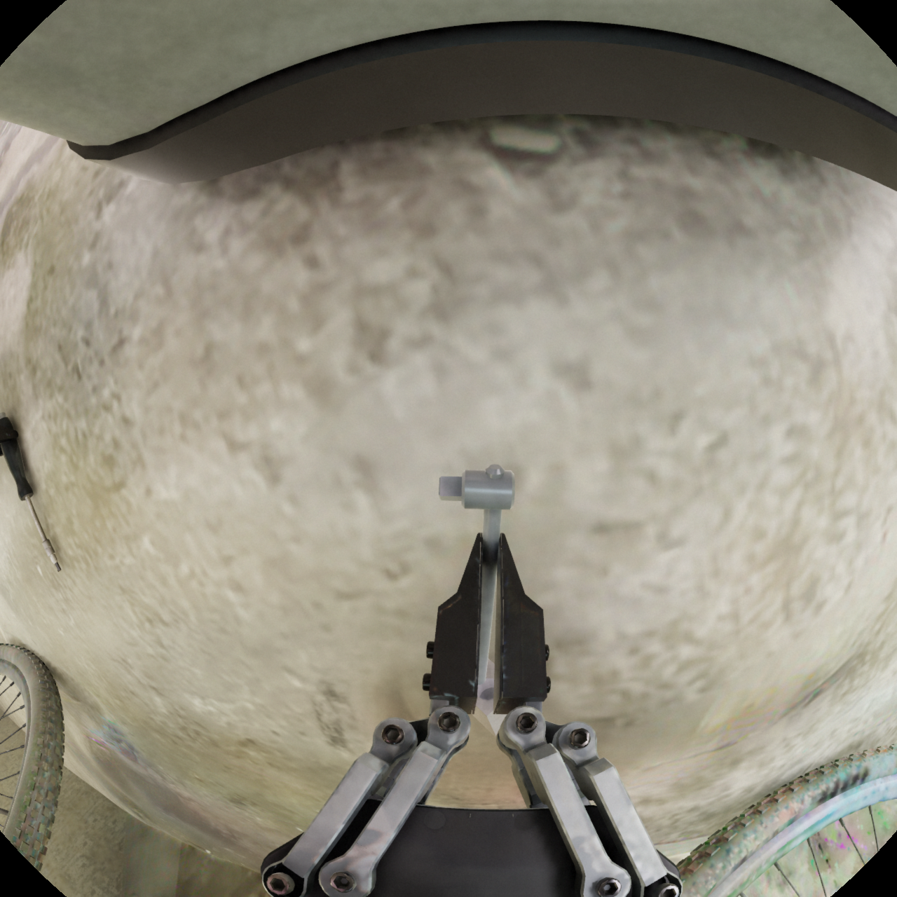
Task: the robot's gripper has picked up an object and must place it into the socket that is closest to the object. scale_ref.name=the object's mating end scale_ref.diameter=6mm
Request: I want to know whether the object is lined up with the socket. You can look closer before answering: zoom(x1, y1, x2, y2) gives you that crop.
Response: zoom(430, 640, 530, 740)
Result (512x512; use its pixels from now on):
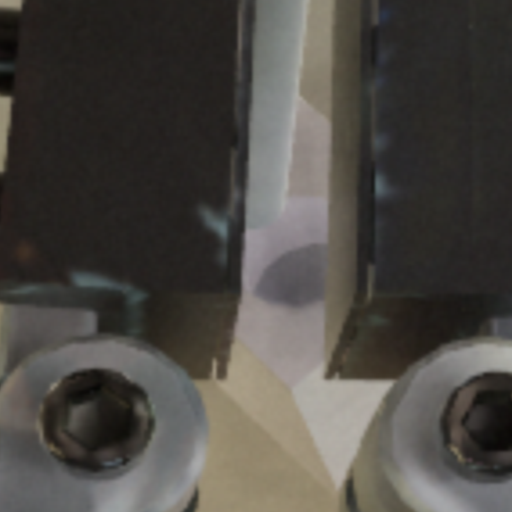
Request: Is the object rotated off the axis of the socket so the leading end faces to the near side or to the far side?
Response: Near side
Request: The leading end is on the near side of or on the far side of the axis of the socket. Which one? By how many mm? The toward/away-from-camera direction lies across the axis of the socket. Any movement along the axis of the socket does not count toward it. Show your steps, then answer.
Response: Leading end at (251, 210), socket at (296, 250)
Gap along the axis ≈ 2.3 mm
Pushed straight in, it lands at (255, 221)
Its miss has a component of 42.2 px to the far side
Scale that way ≈ 9.14 px/mm
Offset = 42.2 / 9.14 = 4.6 mm
Answer: Far side, 4.6 mm
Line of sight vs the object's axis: 34°
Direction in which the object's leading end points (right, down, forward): [0.00, 0.92, 0.40]
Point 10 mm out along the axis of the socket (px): (278, 203)
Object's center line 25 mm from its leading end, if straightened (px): (196, 78)
